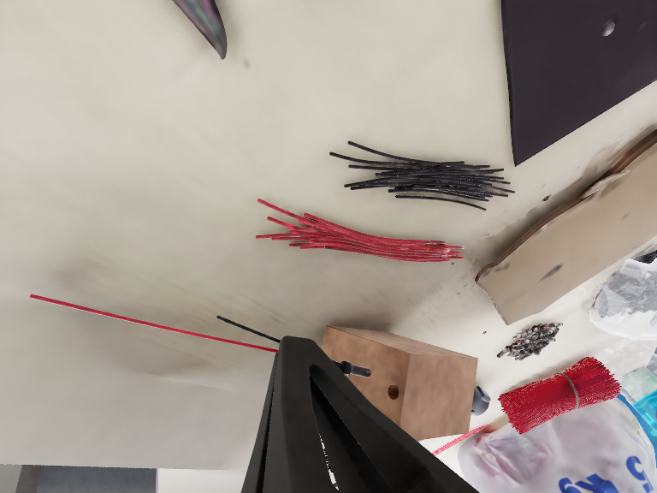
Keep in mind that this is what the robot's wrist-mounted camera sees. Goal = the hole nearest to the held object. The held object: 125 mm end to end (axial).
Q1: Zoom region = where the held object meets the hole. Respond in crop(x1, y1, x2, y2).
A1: crop(310, 310, 410, 410)
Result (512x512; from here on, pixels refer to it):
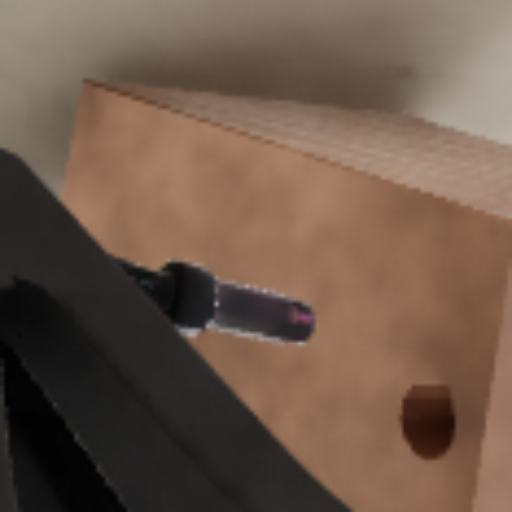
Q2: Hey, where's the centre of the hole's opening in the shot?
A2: (429, 417)
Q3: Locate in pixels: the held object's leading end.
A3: (306, 324)
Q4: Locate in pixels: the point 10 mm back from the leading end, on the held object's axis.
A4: (213, 302)
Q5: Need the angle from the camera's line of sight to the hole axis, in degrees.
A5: 43
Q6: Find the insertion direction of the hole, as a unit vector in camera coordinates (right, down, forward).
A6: [0.79, 0.22, 0.57]
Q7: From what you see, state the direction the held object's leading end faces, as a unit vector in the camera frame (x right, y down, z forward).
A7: [0.84, 0.34, 0.43]
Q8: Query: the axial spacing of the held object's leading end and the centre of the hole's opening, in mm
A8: 15
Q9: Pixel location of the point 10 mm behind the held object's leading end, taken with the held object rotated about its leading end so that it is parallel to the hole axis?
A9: (219, 323)
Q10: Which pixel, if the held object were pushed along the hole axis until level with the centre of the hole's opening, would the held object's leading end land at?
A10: (424, 326)
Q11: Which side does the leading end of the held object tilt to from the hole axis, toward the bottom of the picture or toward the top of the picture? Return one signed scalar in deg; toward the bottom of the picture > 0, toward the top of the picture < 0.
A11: 10
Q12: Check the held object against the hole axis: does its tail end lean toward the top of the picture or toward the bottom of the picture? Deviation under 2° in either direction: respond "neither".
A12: Up
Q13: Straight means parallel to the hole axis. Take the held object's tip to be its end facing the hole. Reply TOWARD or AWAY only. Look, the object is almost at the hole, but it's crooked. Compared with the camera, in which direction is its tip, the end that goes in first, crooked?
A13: TOWARD
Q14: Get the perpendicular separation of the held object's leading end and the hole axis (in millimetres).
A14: 8
